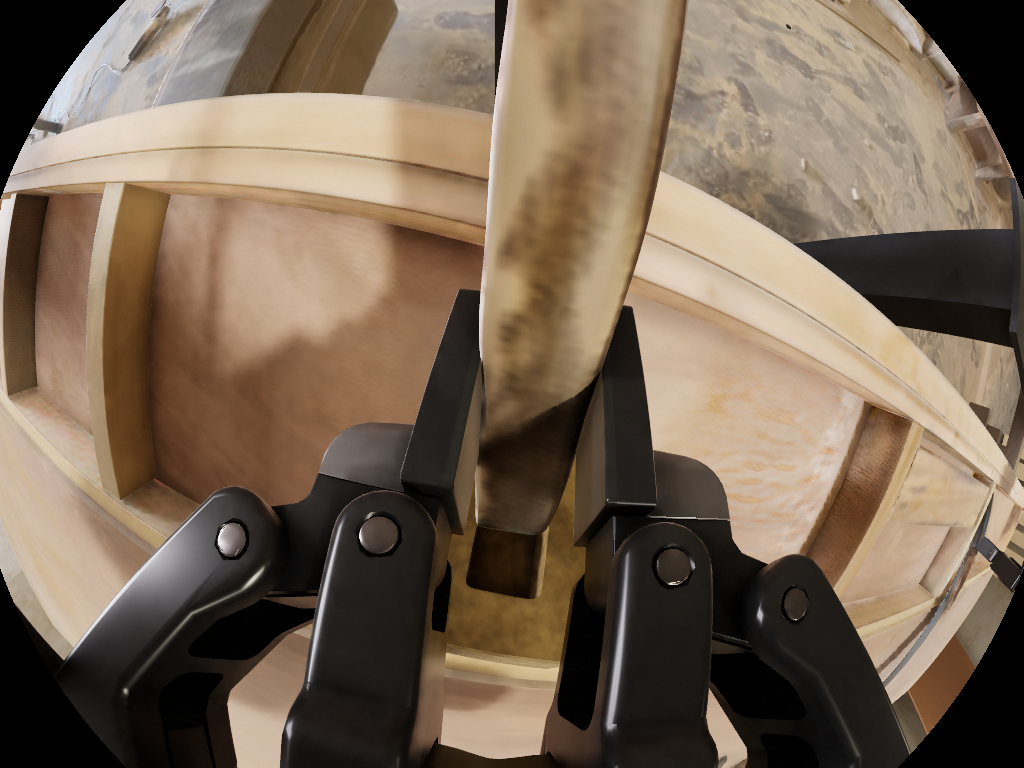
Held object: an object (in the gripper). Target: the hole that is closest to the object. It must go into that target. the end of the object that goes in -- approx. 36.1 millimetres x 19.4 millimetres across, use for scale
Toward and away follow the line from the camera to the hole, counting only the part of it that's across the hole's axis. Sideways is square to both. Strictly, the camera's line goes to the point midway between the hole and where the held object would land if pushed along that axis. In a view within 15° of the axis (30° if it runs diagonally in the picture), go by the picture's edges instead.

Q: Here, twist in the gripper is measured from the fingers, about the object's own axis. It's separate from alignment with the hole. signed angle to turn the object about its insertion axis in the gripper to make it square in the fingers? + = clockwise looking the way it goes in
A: -3°

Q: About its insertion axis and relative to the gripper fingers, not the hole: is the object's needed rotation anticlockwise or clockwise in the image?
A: anticlockwise

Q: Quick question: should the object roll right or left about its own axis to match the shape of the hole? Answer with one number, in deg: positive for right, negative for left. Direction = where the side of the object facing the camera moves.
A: 0

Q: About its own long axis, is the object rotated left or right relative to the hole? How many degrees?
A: 0°

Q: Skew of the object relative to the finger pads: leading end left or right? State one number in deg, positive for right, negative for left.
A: 0

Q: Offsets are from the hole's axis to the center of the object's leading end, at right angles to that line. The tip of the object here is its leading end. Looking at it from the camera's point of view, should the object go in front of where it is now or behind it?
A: front

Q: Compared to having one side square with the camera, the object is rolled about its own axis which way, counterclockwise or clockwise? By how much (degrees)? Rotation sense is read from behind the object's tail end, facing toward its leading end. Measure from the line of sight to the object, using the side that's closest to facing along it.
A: 2° counterclockwise

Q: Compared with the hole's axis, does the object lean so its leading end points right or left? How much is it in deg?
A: 9° right

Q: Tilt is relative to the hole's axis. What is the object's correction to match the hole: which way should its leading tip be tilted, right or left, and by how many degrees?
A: Left, 9 degrees
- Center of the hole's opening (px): [512, 532]
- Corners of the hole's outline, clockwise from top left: [488, 470], [552, 487], [541, 601], [463, 585]
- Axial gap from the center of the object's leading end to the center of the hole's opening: 12 mm
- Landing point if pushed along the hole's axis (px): [509, 496]
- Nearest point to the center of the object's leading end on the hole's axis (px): [524, 514]
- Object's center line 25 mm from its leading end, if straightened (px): [549, 418]
